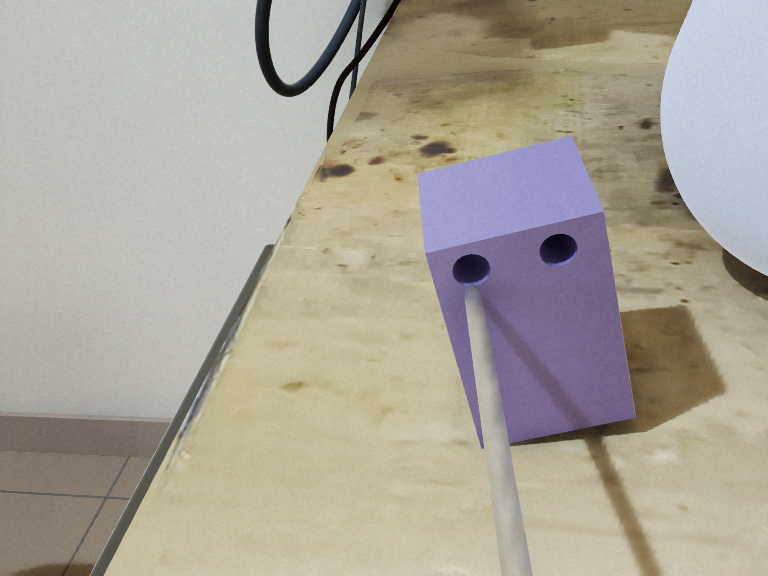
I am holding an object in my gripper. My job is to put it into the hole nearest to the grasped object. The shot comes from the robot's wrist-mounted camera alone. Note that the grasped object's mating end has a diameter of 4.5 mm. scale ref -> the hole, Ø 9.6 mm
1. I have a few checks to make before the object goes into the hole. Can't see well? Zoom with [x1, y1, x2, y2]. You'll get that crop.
[400, 240, 540, 380]
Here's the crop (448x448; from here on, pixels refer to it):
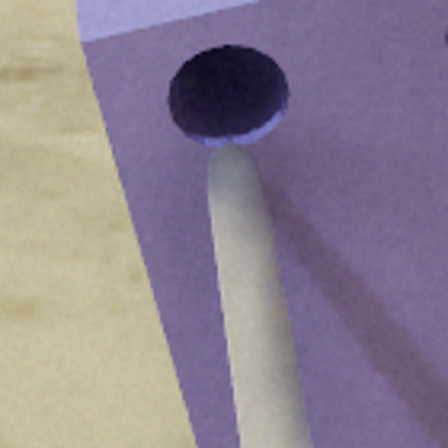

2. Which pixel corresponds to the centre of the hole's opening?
(228, 97)

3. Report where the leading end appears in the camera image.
(229, 147)

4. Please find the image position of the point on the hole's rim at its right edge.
(289, 86)

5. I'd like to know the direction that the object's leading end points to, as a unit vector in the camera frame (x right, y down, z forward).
[0.03, -0.37, 0.93]

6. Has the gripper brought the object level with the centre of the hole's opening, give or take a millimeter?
yes

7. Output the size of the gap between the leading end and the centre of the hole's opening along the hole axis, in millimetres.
0.3 mm

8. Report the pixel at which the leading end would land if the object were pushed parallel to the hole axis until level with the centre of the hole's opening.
(229, 145)

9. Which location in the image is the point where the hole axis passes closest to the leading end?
(228, 98)

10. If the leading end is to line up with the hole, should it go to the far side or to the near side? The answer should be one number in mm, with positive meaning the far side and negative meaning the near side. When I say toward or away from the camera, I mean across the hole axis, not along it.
-4.6

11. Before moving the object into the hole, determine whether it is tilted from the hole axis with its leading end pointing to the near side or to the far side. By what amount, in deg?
far side, 12°

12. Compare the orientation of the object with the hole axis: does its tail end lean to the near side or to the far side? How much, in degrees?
near side, 12°

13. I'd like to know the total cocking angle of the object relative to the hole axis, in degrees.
12°
